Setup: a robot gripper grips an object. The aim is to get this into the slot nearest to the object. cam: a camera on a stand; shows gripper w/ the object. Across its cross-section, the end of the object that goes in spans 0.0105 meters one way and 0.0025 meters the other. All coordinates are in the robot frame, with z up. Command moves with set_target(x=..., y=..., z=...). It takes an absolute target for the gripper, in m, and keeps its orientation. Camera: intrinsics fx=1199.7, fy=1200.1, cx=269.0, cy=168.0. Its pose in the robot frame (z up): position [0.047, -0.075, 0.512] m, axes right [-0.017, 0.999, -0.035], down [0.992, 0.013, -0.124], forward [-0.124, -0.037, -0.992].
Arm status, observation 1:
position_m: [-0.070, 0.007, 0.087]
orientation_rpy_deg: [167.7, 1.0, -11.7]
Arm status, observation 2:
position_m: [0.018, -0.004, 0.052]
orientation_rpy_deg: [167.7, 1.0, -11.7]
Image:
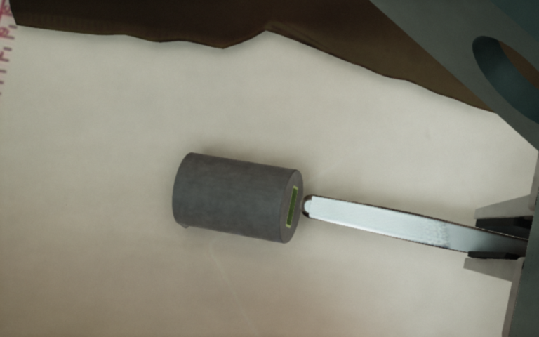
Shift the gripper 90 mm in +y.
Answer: set_target(x=0.018, y=0.086, z=0.052)
